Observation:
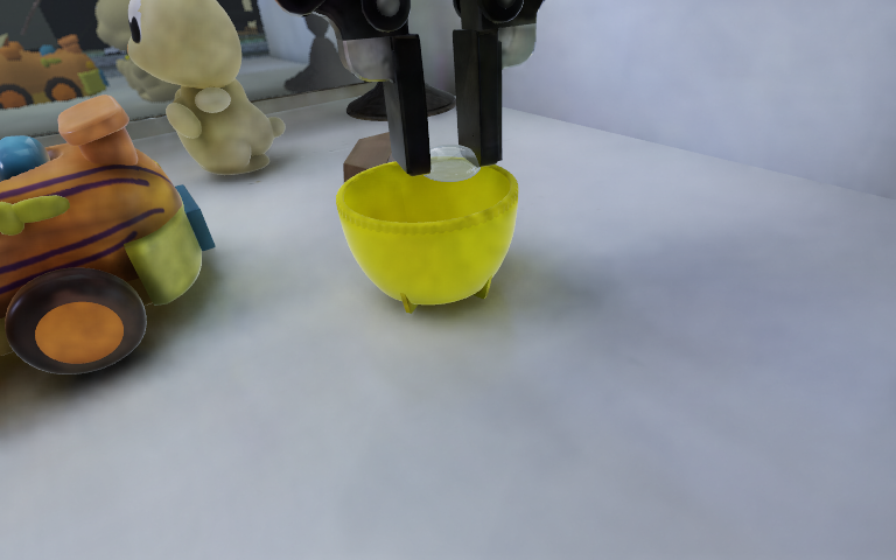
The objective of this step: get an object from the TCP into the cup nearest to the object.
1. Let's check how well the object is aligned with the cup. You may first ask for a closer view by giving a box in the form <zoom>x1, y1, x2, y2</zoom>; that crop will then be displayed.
<zoom>300, 60, 630, 390</zoom>
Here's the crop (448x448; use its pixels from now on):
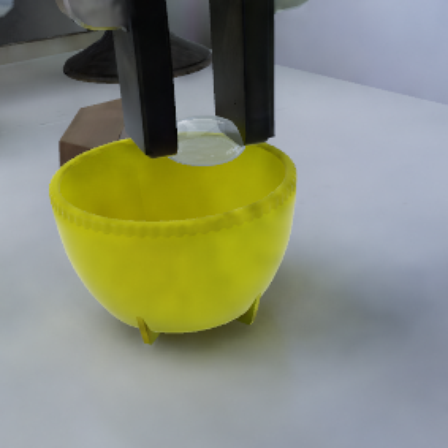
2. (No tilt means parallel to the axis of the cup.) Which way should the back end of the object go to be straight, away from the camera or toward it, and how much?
Away from the camera, 4 degrees.
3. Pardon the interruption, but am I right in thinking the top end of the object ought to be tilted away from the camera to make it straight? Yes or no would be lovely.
Yes
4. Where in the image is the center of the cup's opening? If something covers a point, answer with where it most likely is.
(172, 170)
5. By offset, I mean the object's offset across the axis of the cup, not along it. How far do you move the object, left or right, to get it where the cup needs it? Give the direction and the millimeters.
7.7 mm left
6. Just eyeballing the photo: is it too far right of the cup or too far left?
It's too far right.
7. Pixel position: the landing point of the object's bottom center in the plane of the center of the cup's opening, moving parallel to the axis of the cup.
(204, 166)
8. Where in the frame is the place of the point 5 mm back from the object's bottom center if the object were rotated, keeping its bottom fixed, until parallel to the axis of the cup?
(202, 130)
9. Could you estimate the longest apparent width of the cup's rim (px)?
228
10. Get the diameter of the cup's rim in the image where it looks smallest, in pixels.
85
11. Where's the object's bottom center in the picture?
(203, 151)
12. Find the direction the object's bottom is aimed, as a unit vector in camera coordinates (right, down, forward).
[0.03, 0.79, 0.61]
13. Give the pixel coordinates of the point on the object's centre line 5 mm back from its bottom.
(203, 131)
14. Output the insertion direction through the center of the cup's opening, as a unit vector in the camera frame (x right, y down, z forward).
[0.06, 0.84, 0.55]
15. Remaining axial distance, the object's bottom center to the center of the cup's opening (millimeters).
3.6 mm
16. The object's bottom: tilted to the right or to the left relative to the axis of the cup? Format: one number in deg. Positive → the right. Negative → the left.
-2
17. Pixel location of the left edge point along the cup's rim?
(59, 178)
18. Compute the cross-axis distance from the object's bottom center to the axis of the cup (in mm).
7.8
